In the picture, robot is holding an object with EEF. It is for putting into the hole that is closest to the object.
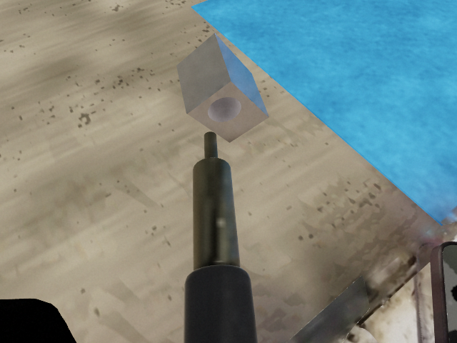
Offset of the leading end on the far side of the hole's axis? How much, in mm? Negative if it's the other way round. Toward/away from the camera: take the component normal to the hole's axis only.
-8.5
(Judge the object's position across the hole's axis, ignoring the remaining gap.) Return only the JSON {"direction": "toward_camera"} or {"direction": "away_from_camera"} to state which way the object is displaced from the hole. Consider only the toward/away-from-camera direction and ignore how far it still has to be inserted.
{"direction": "toward_camera"}
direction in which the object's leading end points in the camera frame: [-0.07, -0.81, 0.59]
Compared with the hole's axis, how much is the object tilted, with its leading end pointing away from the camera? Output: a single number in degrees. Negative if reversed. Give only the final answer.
5
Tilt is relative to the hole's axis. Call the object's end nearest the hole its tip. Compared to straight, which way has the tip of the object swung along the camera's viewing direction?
Away from the camera
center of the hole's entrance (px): (224, 110)
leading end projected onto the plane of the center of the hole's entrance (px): (202, 107)
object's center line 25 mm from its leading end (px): (211, 167)
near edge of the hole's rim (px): (221, 97)
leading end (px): (210, 135)
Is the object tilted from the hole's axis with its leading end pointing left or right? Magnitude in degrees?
right, 8 deg
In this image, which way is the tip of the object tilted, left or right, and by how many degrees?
Right, 8 degrees
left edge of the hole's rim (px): (208, 114)
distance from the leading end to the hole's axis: 16.2 mm
